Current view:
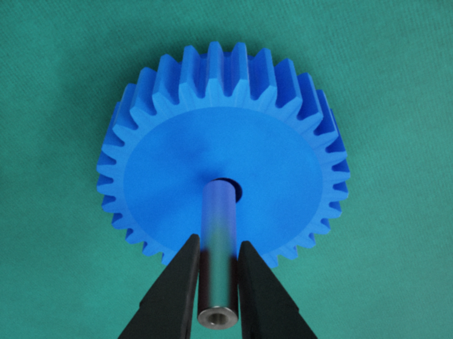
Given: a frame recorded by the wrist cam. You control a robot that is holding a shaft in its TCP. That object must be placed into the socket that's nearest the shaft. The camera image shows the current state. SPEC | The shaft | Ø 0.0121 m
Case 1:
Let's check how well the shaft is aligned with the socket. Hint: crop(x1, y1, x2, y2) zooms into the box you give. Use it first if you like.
crop(90, 80, 300, 290)
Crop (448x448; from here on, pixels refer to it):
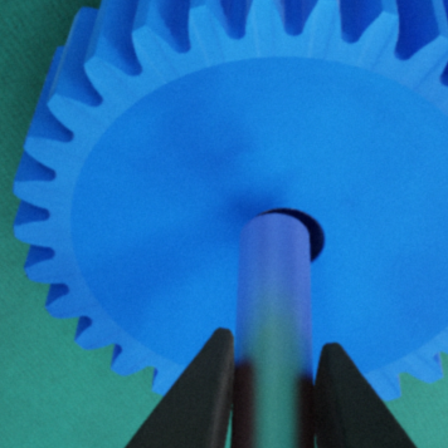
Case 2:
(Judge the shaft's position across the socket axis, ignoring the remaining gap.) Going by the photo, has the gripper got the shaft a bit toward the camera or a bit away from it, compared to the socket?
A bit toward the camera, 6.4 mm.
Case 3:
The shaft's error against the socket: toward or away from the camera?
Toward
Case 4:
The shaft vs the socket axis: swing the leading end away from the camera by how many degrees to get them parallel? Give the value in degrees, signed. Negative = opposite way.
4
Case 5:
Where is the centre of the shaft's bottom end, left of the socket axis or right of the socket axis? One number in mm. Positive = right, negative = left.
-1.6
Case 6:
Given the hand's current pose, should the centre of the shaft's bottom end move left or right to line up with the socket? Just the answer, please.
right
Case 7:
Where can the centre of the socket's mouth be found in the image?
(283, 240)
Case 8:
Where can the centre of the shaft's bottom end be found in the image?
(274, 237)
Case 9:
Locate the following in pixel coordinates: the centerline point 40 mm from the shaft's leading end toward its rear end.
(273, 429)
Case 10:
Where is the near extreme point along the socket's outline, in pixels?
(284, 210)
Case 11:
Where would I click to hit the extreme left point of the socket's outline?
(245, 240)
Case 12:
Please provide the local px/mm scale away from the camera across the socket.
4.2
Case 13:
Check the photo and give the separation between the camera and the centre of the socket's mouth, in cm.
19.6 cm
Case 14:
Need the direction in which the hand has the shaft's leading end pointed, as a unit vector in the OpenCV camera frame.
[-0.01, -0.66, 0.75]
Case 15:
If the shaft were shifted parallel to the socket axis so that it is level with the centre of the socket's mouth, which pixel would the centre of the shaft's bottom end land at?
(274, 212)
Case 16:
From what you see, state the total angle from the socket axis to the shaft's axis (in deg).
4°
